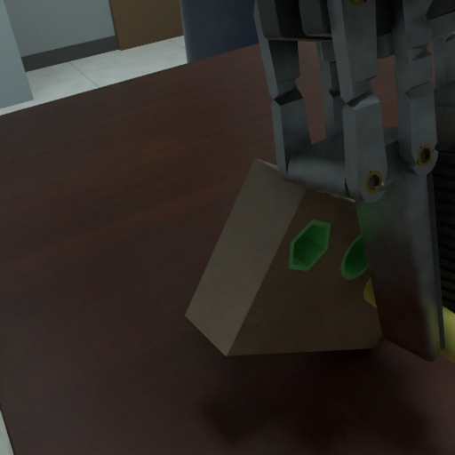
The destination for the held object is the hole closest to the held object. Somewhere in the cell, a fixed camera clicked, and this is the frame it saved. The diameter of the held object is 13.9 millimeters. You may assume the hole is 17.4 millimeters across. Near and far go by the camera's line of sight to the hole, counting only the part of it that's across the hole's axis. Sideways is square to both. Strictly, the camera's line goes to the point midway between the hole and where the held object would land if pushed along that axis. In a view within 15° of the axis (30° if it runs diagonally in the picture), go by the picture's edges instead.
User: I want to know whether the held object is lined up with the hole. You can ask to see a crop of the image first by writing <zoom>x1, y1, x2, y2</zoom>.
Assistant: <zoom>295, 210, 455, 370</zoom>
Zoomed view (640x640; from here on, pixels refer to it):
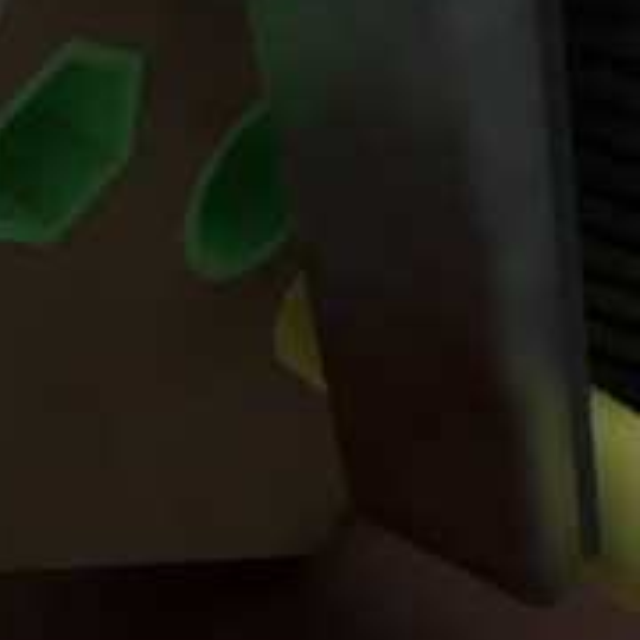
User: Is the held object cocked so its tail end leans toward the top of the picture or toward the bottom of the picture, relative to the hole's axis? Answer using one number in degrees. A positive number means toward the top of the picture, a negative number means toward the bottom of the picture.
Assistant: -1
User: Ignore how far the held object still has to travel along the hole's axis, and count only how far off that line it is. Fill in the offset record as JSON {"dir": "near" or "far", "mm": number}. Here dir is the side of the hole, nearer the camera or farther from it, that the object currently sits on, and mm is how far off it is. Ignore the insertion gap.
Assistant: {"dir": "far", "mm": 6.9}
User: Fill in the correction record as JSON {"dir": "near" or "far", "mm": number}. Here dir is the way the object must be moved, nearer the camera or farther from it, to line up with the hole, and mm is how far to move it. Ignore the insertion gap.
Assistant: {"dir": "near", "mm": 6.9}
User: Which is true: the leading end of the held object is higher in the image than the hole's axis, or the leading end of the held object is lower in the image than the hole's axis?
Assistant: Lower
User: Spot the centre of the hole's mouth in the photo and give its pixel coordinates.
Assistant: [261, 182]
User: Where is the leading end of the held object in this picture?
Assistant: [310, 291]
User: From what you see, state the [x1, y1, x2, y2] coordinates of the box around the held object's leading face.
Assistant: [263, 233, 357, 349]
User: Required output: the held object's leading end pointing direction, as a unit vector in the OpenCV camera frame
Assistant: [-0.58, -0.45, 0.68]
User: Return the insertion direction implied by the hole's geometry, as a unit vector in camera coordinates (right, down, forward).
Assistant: [-0.60, -0.44, 0.67]
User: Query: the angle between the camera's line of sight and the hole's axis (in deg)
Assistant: 61°
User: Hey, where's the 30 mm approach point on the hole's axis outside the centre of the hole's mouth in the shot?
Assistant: [529, 347]
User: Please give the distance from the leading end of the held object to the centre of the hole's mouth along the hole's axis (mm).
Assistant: 6.9 mm
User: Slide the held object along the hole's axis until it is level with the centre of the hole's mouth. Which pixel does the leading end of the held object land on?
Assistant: [255, 256]
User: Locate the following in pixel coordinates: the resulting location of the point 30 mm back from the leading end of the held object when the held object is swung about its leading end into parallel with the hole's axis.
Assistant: [582, 466]
